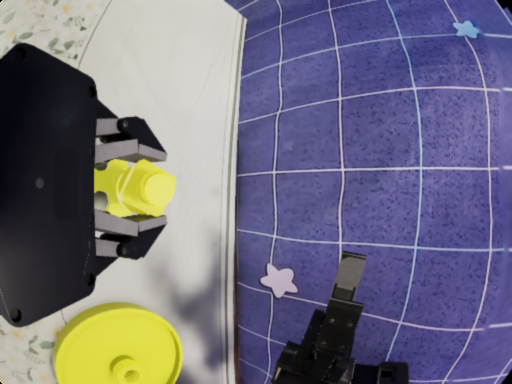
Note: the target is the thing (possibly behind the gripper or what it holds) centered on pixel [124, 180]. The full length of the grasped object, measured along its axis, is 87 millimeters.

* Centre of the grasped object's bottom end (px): (136, 189)
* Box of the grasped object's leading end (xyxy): [116, 167, 156, 210]
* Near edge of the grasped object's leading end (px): (116, 191)
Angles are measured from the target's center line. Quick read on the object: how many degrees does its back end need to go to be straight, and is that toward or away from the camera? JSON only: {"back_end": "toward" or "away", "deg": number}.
{"back_end": "away", "deg": 15}
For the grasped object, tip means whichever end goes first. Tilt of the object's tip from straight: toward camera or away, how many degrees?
Away, 15°
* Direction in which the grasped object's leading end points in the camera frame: [-0.64, 0.00, 0.77]
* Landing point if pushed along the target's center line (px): (125, 189)
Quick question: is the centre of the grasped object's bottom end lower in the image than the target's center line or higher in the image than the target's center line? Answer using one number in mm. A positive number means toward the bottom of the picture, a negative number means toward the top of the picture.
10.3
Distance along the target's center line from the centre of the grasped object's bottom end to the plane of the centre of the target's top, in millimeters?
Hard to tell at this size: roughly 24 to 50 mm. A closer look would help.
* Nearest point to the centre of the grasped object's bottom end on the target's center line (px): (136, 178)
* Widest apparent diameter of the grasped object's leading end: 43 px
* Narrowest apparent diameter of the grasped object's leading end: 40 px
